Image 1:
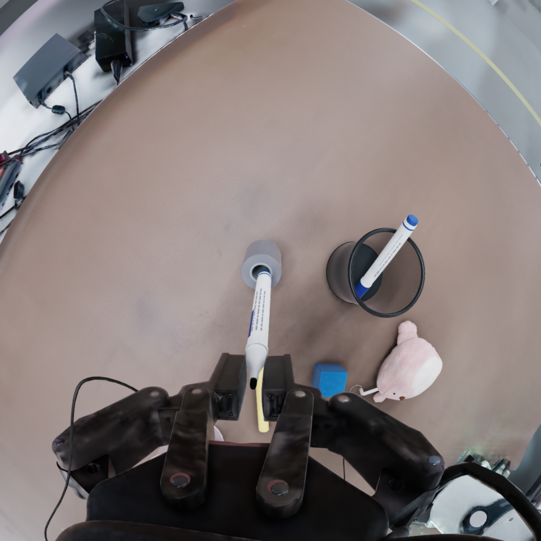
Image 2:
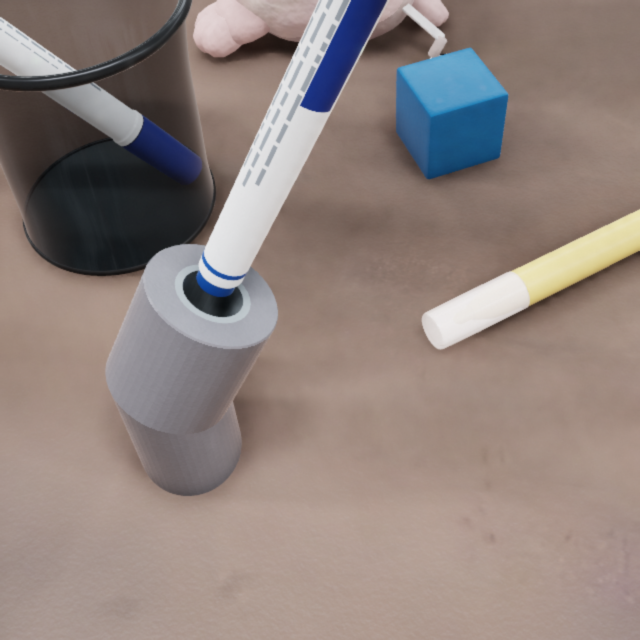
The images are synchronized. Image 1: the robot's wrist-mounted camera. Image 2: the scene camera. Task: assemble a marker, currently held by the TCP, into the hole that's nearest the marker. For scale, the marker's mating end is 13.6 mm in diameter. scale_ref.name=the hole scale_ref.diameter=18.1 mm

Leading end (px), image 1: (264, 275)
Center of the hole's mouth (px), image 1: (261, 273)
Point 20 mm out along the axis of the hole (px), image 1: (259, 283)
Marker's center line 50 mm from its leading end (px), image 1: (261, 302)
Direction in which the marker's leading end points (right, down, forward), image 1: [0.03, -0.45, 0.89]
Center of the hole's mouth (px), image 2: (213, 293)
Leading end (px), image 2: (214, 283)
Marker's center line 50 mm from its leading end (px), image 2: (281, 147)
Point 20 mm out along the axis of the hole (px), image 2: (238, 242)
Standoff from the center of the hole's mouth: 0.2 mm
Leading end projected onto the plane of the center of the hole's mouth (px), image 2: (214, 283)
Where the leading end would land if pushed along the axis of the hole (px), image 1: (264, 275)
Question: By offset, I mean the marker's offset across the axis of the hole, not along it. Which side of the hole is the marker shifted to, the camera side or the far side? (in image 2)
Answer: The far side, 4.0 mm.
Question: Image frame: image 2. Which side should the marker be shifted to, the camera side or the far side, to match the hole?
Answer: The camera side, 4.0 mm.
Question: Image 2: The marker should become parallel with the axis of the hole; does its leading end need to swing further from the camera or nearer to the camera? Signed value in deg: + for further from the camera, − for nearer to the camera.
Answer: -1
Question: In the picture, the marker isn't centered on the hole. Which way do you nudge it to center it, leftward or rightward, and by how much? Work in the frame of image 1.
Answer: Leftward, 3.8 mm
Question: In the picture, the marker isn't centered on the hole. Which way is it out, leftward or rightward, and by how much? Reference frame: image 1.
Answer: Rightward, 3.8 mm
